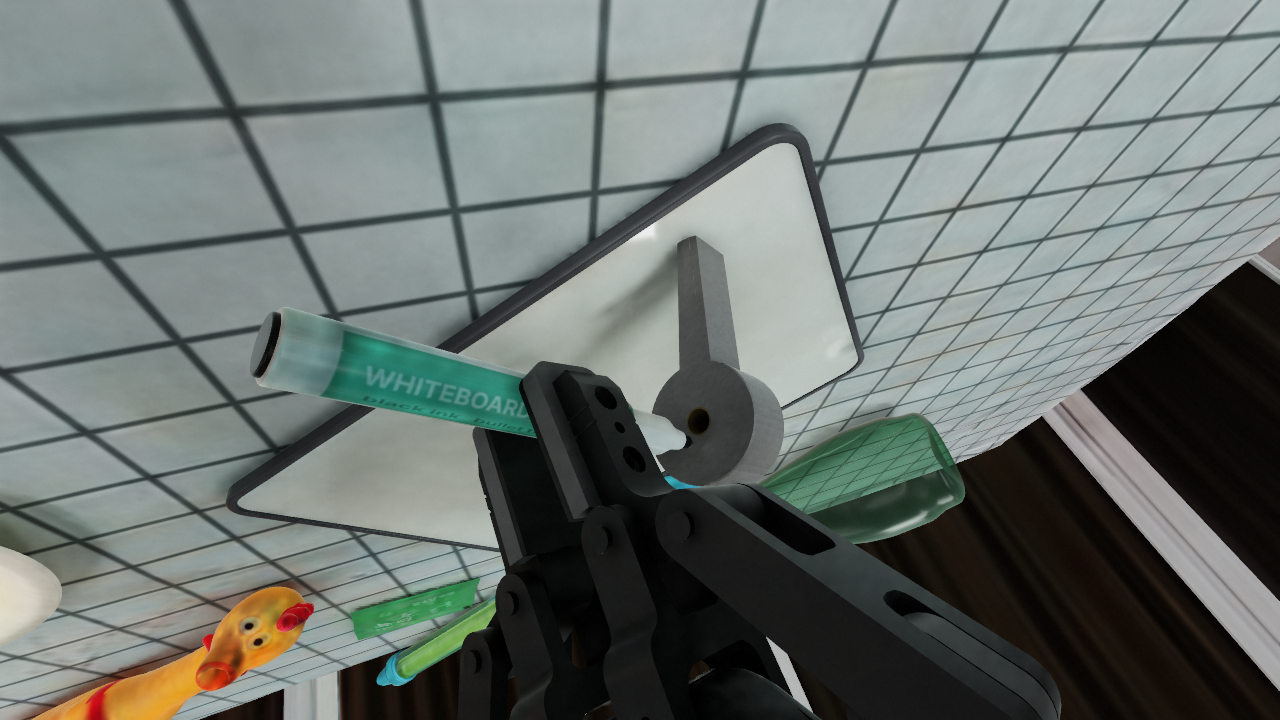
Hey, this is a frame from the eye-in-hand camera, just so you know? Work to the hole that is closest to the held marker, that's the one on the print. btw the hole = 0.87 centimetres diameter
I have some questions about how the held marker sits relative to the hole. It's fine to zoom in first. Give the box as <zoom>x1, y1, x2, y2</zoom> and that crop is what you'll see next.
<zoom>610, 370, 750, 510</zoom>
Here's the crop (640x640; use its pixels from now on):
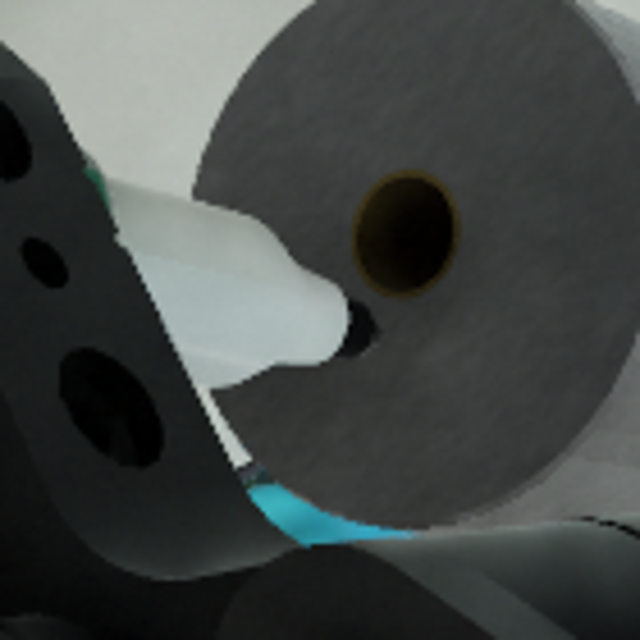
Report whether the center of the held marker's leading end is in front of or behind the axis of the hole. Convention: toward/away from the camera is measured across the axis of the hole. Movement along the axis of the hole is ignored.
In front
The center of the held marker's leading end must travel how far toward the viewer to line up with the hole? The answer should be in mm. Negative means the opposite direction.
-2
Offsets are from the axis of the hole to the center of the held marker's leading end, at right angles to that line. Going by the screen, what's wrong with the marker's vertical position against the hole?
It's low
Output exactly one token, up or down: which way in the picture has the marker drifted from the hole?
down
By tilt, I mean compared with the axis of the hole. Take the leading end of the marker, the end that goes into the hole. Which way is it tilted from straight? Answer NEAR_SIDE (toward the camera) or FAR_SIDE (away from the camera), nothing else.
NEAR_SIDE
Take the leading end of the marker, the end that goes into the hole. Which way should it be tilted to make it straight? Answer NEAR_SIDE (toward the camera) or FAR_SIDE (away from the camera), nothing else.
FAR_SIDE
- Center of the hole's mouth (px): [404, 233]
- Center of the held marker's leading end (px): [375, 335]
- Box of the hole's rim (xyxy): [356, 176, 454, 291]
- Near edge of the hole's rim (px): [452, 245]
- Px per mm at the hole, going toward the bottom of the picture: 13.5
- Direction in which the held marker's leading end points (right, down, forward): [0.69, 0.25, 0.68]
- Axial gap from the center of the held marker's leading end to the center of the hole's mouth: 3 mm
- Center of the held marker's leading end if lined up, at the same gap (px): [378, 226]
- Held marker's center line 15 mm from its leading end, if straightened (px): [251, 306]
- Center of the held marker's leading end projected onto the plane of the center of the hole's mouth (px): [401, 340]
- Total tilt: 4°
